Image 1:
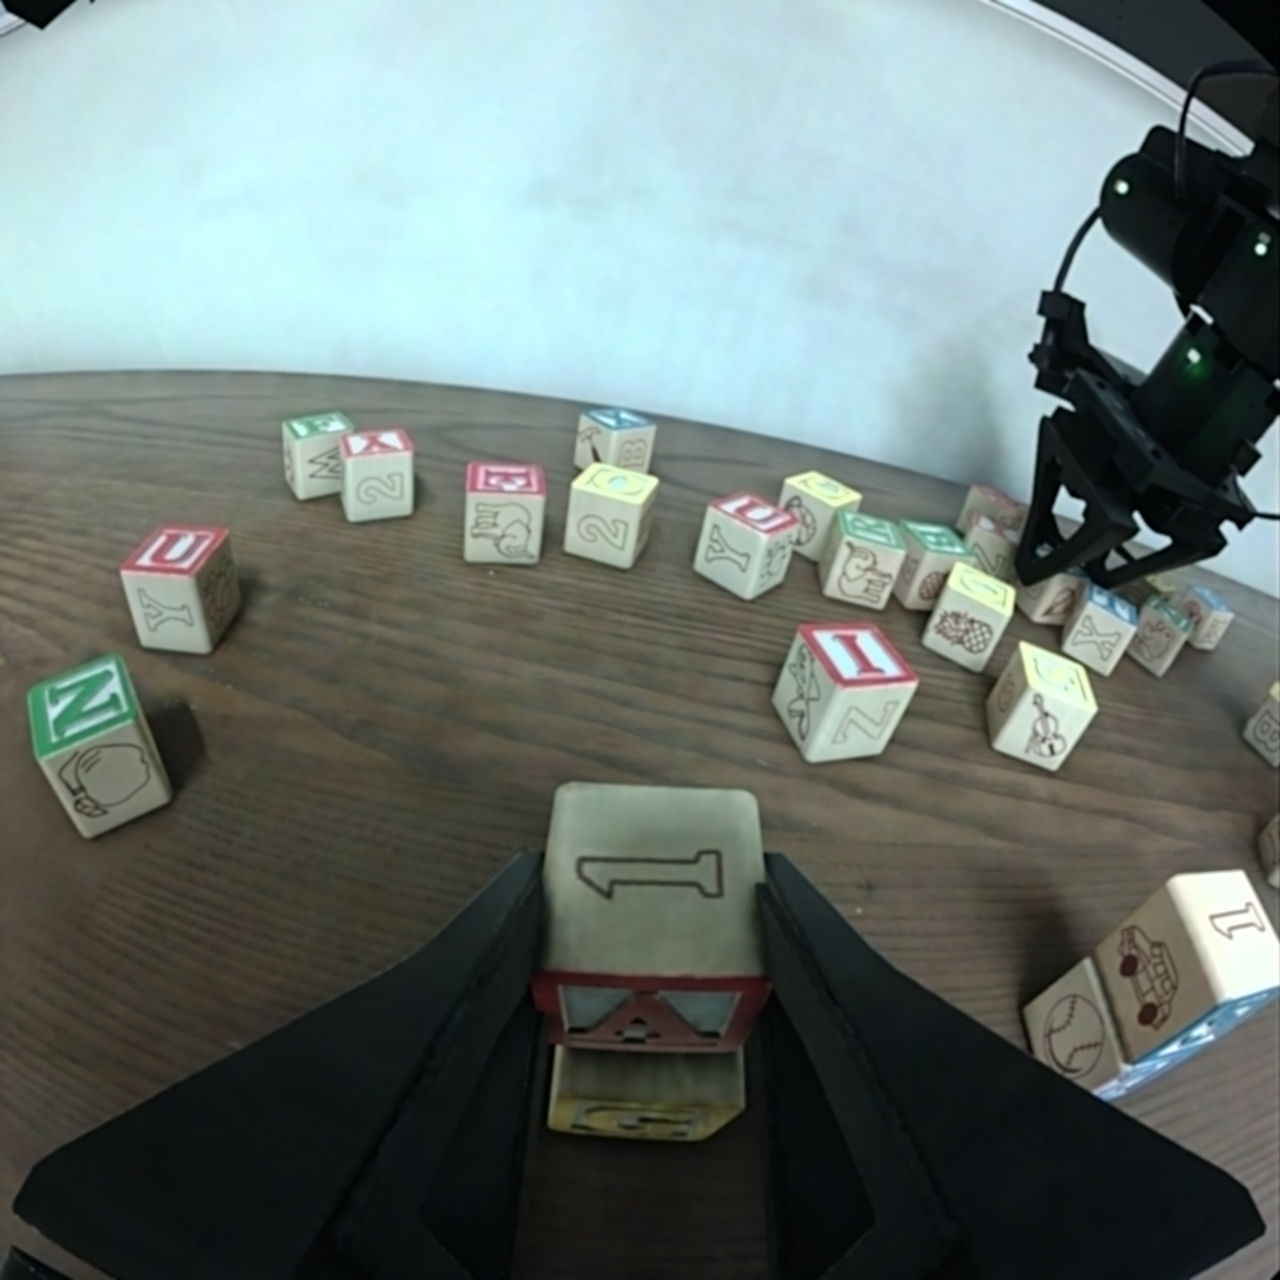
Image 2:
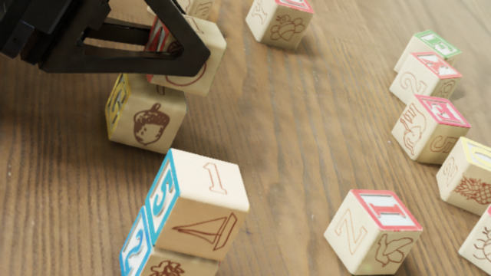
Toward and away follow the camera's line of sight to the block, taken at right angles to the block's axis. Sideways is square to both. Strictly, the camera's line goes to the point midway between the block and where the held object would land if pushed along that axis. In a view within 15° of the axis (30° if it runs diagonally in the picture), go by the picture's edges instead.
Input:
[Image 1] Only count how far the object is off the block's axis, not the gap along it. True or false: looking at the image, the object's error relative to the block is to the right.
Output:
False

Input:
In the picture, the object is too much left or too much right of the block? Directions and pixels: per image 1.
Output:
Too much left

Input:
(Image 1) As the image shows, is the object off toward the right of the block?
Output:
No

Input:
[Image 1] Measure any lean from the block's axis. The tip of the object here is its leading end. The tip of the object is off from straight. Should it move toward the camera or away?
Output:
toward

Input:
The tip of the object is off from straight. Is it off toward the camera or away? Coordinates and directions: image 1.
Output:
away

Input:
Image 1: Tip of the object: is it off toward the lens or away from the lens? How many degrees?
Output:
Away from the lens, 4°

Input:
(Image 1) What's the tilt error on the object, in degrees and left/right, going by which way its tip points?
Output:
7° right

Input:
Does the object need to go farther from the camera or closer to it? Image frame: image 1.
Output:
Closer to the camera, by 6 mm.

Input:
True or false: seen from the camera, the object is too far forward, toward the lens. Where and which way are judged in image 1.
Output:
False
